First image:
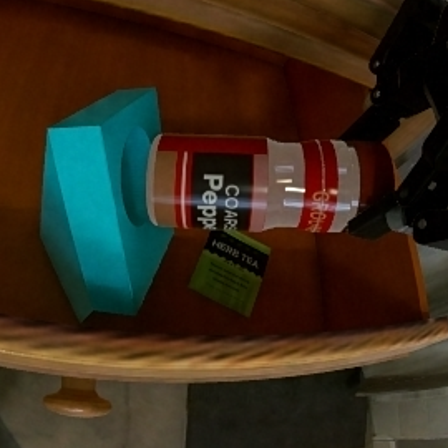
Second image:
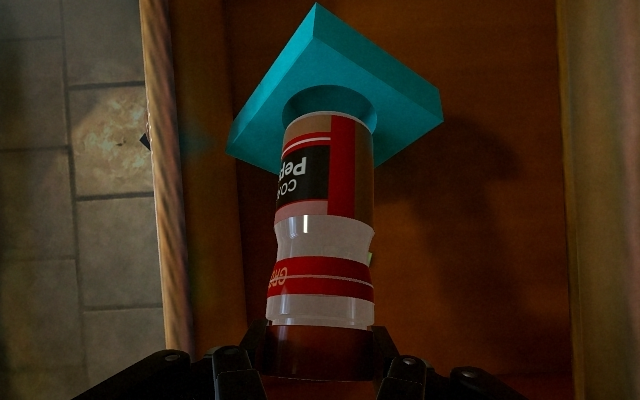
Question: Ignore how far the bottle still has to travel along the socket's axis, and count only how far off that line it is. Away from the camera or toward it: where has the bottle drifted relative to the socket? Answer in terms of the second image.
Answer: Away from it

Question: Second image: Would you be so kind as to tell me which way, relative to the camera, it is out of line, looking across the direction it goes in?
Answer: Away from the camera

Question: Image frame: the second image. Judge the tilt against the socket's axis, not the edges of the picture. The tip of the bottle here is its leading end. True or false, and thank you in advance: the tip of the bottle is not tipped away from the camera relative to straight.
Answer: True
